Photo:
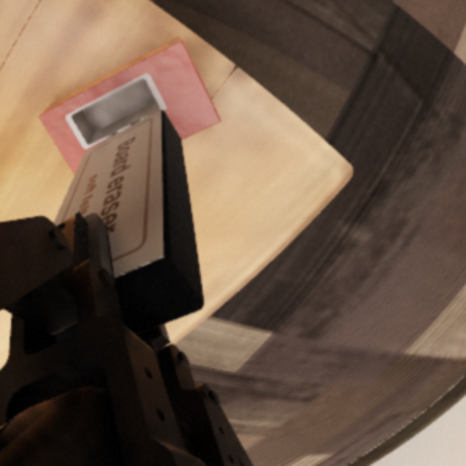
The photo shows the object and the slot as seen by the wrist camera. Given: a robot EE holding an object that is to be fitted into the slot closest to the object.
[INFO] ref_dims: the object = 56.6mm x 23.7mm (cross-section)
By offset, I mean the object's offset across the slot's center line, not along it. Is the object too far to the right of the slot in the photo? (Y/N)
Y
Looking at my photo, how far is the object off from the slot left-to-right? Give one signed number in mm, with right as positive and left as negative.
+17 mm
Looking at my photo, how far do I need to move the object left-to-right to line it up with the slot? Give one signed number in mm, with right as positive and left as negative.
-17 mm
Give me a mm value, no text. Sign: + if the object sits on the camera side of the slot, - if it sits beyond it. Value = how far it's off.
-8
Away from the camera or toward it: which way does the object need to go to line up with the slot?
toward
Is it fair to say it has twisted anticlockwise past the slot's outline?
Yes
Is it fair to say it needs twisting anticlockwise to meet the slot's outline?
No
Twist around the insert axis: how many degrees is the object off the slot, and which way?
3.7°, counterclockwise
